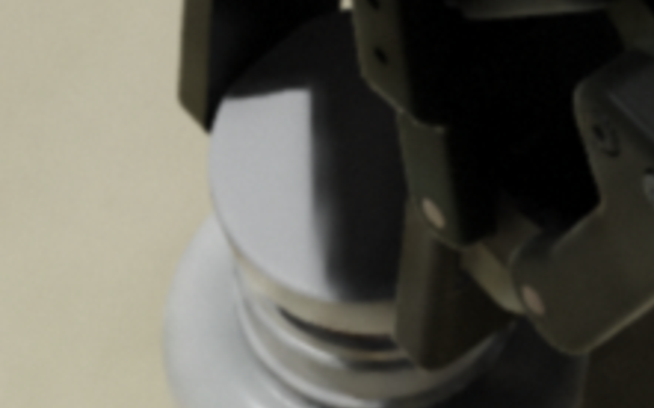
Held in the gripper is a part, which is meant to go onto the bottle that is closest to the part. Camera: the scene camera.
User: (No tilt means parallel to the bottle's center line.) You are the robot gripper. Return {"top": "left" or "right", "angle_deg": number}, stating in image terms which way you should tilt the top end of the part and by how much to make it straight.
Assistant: {"top": "right", "angle_deg": 9}
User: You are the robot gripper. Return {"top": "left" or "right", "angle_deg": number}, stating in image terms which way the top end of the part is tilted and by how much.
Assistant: {"top": "left", "angle_deg": 9}
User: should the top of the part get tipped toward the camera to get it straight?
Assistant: no
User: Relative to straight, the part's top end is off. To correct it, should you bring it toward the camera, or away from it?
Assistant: away
